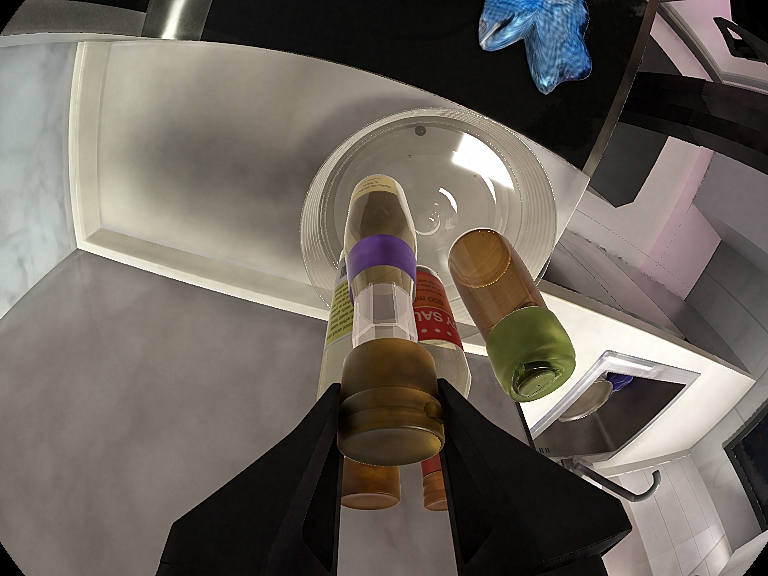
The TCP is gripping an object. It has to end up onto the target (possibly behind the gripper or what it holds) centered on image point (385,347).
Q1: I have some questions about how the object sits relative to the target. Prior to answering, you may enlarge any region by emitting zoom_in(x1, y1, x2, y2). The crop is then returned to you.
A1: zoom_in(290, 240, 550, 500)
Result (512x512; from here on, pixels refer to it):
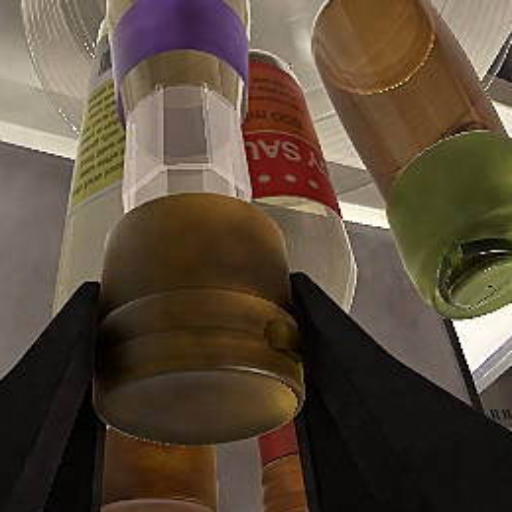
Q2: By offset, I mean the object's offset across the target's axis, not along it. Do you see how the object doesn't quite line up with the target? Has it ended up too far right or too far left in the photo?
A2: It's ended up too far right.
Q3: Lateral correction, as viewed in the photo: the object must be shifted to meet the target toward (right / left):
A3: Left
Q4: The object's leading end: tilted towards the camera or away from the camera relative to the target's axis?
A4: Towards
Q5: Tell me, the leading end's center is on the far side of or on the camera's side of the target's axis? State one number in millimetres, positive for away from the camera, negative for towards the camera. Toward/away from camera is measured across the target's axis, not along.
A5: -4
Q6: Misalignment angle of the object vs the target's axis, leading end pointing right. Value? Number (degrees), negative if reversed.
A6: +1.2
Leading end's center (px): [194, 251]
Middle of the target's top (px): [187, 212]
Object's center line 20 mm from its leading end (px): [197, 343]
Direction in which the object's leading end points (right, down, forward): [-0.01, -0.61, 0.79]
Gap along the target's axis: 15 mm
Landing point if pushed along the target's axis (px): [191, 197]
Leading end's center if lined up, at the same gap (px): [190, 265]
